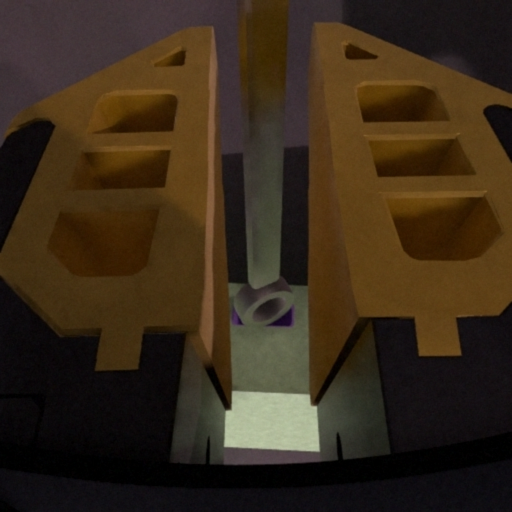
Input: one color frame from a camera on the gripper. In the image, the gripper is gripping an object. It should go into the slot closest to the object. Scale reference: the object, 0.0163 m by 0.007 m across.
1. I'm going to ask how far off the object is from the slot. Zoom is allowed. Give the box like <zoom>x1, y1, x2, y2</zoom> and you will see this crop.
<zoom>120, 140, 340, 360</zoom>
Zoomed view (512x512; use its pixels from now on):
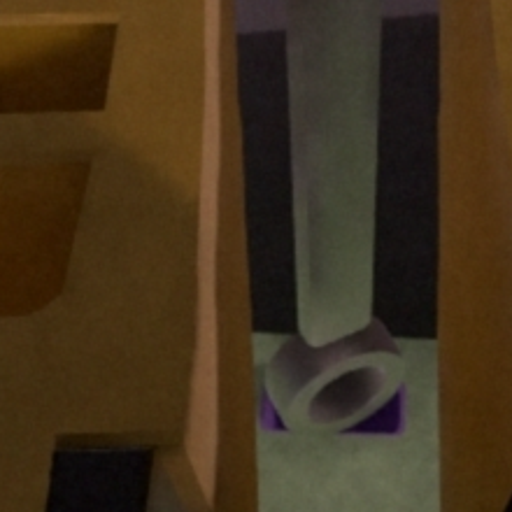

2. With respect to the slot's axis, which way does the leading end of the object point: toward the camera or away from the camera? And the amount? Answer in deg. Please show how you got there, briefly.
Leading end at [335, 409]
50 mm back along its center line: [334, 139]
If it were straight, that would be at [327, 131]
The difference has a component of 7.7 px toward the camera
At about 7.67 px/mm, that's 7.7 / 7.67 = 1.0 mm
Its back end leans asin(1.0 / 50) = 1° that way, so its leading end points away from the camera
So: away, 1 degree

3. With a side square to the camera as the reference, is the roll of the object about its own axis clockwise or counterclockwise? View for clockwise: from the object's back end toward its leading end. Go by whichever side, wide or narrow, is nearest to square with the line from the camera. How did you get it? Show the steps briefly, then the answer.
Across its leading end, its midline runs from [301, 424] to [368, 395]
Square to the camera, that would run from [297, 409] to [372, 409]
So it's rolled about 26° counterclockwise
So: counterclockwise

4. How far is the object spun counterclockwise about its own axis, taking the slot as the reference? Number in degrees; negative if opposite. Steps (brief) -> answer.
Across its leading end, its midline runs from [301, 424] to [368, 395]
Matched to the slot, that would run from [297, 407] to [372, 411]
So it's rolled about 29° counterclockwise
So: 29

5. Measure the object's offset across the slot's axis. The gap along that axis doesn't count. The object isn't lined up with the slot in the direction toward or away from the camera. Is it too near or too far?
Too near

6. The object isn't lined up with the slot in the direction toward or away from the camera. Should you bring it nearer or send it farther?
Farther

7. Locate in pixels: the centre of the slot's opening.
[333, 405]

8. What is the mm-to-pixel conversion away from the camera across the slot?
6.7

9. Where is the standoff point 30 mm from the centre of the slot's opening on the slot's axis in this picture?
[329, 259]

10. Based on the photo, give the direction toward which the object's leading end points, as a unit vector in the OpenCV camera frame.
[0.01, 0.60, 0.80]

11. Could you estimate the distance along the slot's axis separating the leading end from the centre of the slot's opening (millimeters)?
1.8 mm

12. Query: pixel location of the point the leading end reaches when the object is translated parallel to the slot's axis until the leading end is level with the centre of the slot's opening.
[335, 416]

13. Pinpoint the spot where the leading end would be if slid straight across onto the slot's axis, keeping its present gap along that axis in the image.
[333, 397]
